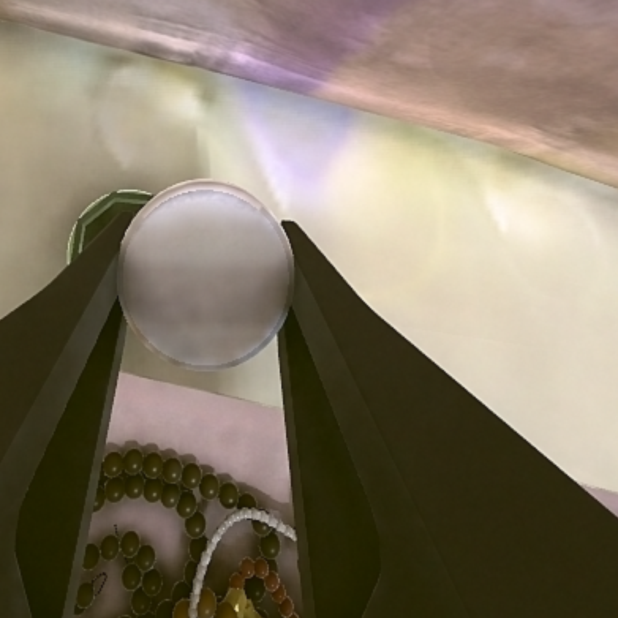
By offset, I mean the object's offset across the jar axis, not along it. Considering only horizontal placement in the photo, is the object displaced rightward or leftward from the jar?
It's displaced rightward.

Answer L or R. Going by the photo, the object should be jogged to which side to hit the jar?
L

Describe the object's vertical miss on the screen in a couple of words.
Too far down

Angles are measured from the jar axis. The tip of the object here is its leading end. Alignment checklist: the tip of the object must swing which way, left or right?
left

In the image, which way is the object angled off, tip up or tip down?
Tip up
